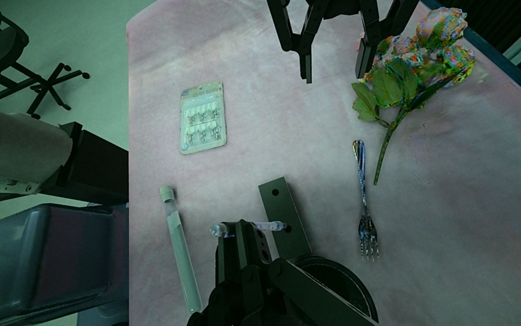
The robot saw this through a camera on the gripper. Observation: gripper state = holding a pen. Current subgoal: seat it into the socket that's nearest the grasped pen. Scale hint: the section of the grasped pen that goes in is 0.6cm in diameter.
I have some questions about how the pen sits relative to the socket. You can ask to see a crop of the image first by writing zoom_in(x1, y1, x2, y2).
zoom_in(230, 170, 330, 270)
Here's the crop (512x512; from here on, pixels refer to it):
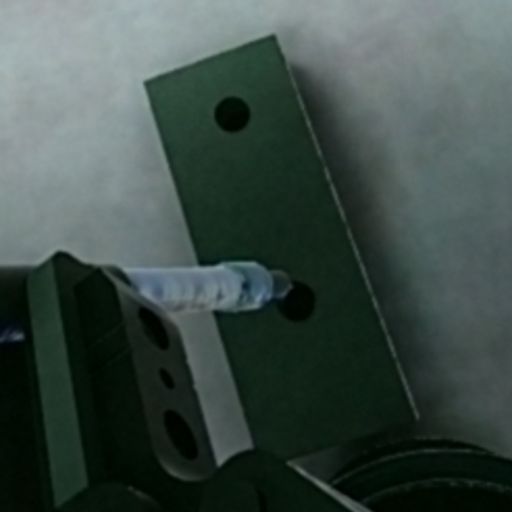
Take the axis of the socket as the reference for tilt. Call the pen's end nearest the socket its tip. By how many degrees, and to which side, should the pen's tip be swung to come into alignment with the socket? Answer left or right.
13 degrees, left
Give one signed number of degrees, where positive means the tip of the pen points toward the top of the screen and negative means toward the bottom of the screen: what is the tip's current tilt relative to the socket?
5
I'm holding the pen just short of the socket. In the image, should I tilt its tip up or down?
Down
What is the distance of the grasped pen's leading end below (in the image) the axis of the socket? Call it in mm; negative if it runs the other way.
-2
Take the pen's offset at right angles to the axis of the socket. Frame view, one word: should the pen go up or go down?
down
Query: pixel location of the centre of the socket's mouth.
(295, 300)
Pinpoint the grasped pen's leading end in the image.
(280, 283)
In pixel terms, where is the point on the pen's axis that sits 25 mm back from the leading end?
(244, 285)
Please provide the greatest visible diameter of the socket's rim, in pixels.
42 px
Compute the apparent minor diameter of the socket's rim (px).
39 px
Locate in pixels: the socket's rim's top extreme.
(294, 280)
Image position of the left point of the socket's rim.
(275, 301)
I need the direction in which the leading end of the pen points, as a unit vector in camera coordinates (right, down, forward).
[0.44, 0.25, 0.86]
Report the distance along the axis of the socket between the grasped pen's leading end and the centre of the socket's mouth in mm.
Hard to tell when looking along the axis: roughly 13 to 44 mm. A look from the side would help.
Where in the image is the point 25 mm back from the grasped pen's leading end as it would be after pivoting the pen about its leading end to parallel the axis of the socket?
(267, 275)
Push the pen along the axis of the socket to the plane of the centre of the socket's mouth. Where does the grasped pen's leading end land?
(293, 291)
